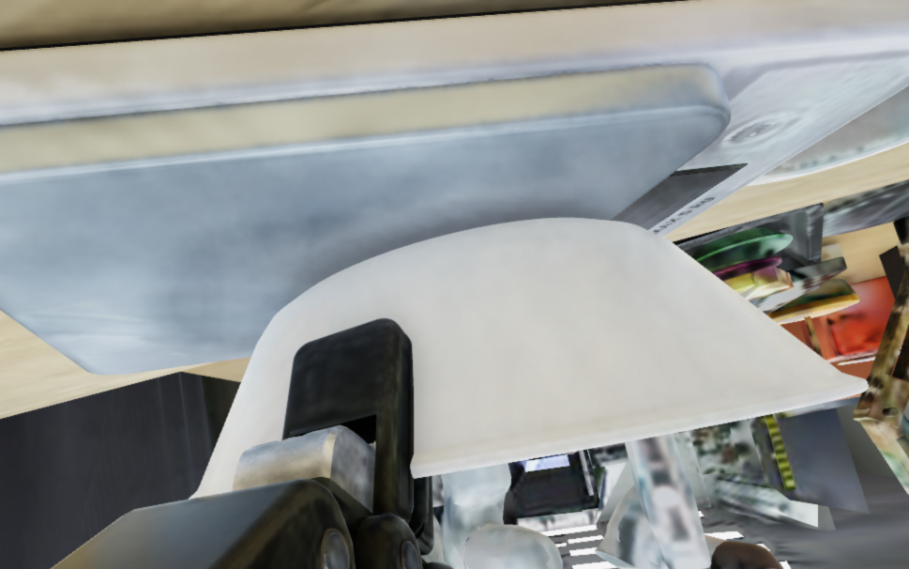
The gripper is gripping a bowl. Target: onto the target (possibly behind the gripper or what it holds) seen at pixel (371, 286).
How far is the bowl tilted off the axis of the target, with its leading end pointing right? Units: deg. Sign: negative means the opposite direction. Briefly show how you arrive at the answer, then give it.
Leading end at (444, 284)
30 mm back along its center line: (467, 388)
If it were straight, that would be at (467, 388)
The difference has a component of 0.6 px right
At about 3.75 px/mm, that's 0.6 / 3.75 = 0.2 mm
Its tail end leans asin(0.2 / 30) = 0° that way
Answer: 0

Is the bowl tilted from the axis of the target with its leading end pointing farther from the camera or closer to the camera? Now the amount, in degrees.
1 deg closer

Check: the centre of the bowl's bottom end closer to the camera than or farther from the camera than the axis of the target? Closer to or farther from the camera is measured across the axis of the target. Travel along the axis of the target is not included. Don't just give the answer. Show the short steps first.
Leading end at (444, 284), target at (371, 286)
Gap along the axis ≈ 2.6 mm
Pushed straight on, it lands at (442, 276)
Its miss has a component of 5.9 px farther from the camera
Scale that way ≈ 1.02 px/mm
Offset = 5.9 / 1.02 = 5.8 mm
Answer: farther

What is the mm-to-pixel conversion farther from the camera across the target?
1.1

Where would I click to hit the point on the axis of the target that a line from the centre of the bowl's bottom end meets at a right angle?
(373, 295)
